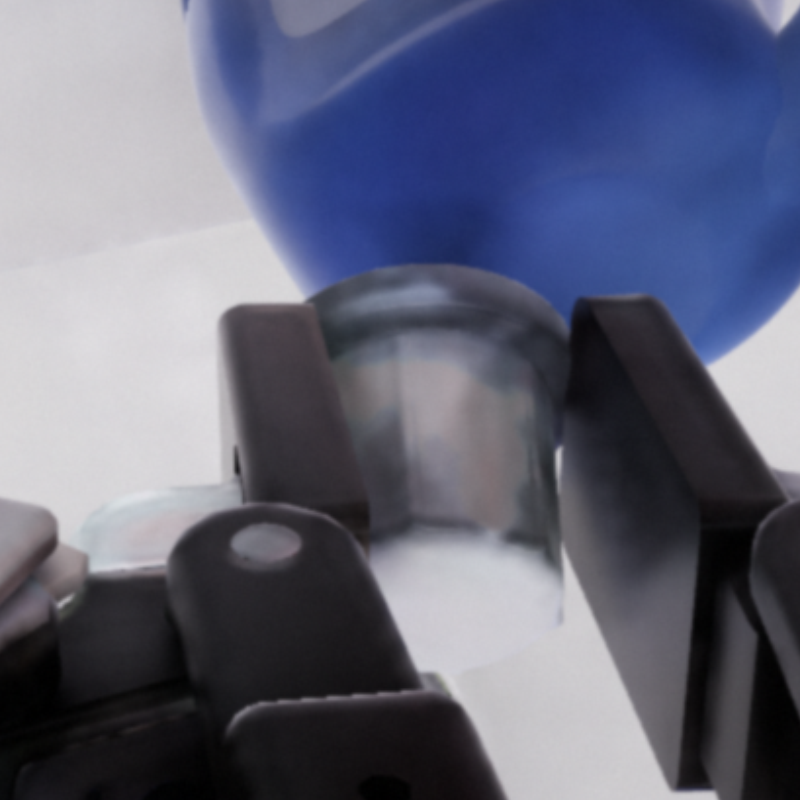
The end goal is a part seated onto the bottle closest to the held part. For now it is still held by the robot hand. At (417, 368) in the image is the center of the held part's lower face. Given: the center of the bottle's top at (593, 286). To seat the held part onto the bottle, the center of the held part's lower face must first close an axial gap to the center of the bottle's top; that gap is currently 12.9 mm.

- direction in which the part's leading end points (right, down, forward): [0.04, -0.74, 0.67]
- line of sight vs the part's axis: 49 degrees
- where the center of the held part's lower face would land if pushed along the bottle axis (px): (399, 287)
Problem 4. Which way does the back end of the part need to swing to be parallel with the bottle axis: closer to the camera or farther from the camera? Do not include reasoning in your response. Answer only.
closer
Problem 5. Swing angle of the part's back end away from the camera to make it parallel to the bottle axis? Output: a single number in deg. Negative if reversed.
-14
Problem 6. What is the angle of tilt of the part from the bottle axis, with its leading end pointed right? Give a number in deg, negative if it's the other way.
7
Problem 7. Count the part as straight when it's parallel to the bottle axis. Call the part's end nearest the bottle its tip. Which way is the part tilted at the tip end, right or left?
Right
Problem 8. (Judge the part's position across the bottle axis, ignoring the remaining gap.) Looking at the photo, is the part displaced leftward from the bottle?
Yes
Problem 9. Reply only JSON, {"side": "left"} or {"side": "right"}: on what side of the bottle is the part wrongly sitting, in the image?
{"side": "left"}
